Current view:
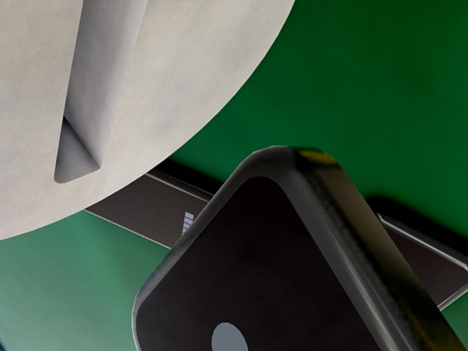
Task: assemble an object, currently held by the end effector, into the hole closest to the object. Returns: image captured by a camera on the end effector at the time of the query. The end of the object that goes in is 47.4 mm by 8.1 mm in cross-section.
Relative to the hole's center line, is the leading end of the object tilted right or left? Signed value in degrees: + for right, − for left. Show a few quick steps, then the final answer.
Leading end at (198, 226)
10 mm back along its center line: (228, 285)
If it were straight, that would be at (239, 281)
The difference has a component of 10.5 px left
At about 7.16 px/mm, that's 10.5 / 7.16 = 1.5 mm
Its back end leans asin(1.5 / 10) = 9° that way, so its leading end points right
=> 9

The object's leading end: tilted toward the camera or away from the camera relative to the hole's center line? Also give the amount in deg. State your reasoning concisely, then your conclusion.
If it were straight, the object would be seen about 75° from end-on
It's seen about 67° from end-on
Its back end leans 75 - 67 = 8° toward the camera, so its leading end points away from the camera
=> Away, 8°

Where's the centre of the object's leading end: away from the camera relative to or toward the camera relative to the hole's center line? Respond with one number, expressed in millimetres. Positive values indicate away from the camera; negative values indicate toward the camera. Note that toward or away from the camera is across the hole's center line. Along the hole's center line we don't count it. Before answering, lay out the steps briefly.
Leading end at (198, 226), hole at (98, 82)
Gap along the axis ≈ 22.4 mm
Pushed straight in, it lands at (116, 116)
Its miss has a component of 37.9 px away from the camera
Scale that way ≈ 3.44 px/mm
Offset = 37.9 / 3.44 = 11.0 mm
=> 11.0

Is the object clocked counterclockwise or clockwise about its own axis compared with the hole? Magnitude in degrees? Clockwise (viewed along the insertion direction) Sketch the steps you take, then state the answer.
Across its leading end, its midline runs from (178, 229) to (217, 224)
Matched to the hole, that would run from (175, 233) to (220, 220)
So it's rolled about 14° clockwise
=> Clockwise, 14°
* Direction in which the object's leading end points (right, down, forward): [-0.44, -0.79, 0.43]
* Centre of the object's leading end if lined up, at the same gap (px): (189, 206)
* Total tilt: 12°
